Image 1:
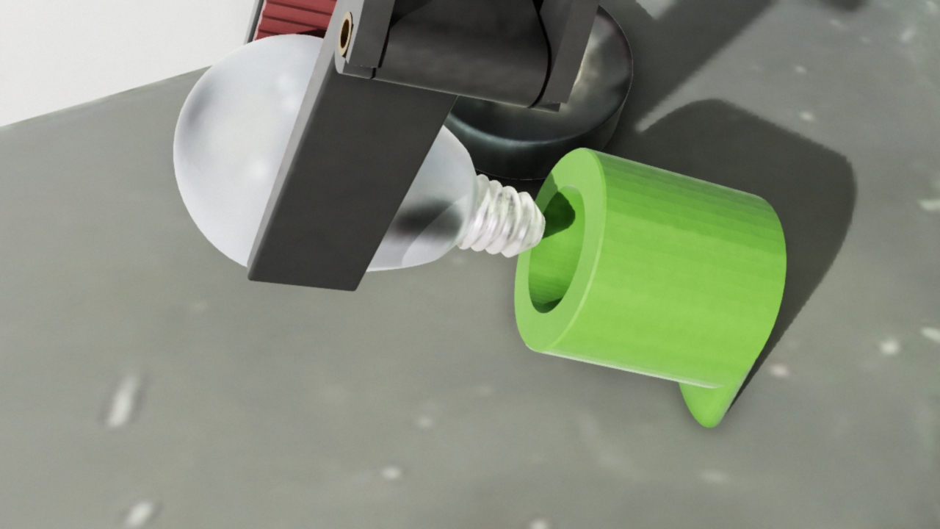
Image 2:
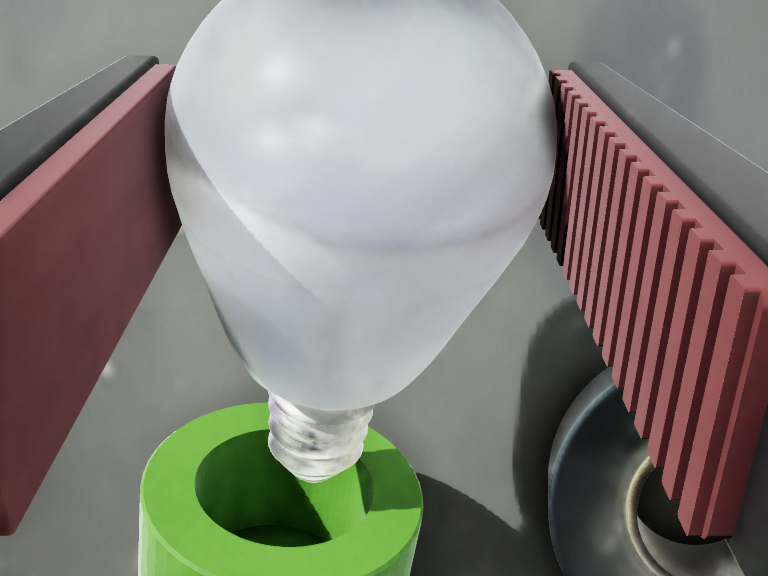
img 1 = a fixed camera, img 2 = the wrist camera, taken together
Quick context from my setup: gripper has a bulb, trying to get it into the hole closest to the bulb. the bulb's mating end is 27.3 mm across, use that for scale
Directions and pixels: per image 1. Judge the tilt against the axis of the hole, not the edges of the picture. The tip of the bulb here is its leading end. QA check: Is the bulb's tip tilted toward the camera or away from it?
The tip is tilted 3° away from the camera.
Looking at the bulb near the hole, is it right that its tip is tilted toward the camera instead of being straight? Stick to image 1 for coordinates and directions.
No
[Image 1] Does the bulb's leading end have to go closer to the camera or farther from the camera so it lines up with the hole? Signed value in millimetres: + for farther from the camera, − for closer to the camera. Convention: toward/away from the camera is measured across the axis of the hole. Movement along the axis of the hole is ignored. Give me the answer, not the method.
-2.9
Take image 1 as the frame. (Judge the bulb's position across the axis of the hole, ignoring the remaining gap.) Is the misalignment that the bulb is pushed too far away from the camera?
Yes
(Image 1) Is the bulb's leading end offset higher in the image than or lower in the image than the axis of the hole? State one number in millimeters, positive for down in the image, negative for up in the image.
-3.1
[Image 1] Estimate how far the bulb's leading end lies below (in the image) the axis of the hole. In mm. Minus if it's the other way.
-3.1
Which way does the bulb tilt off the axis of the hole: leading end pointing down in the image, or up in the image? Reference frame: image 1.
Down
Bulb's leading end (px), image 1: (541, 232)
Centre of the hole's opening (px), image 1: (555, 248)
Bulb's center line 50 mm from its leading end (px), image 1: (345, 172)
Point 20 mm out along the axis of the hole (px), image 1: (477, 229)
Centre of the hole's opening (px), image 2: (285, 482)
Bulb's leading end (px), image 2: (311, 471)
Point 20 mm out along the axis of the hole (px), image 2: (297, 389)
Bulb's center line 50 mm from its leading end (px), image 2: (347, 218)
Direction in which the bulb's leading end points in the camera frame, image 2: [-0.15, 0.85, 0.50]
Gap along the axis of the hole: 3.4 mm
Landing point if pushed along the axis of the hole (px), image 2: (309, 486)
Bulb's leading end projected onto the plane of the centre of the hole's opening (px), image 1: (554, 235)
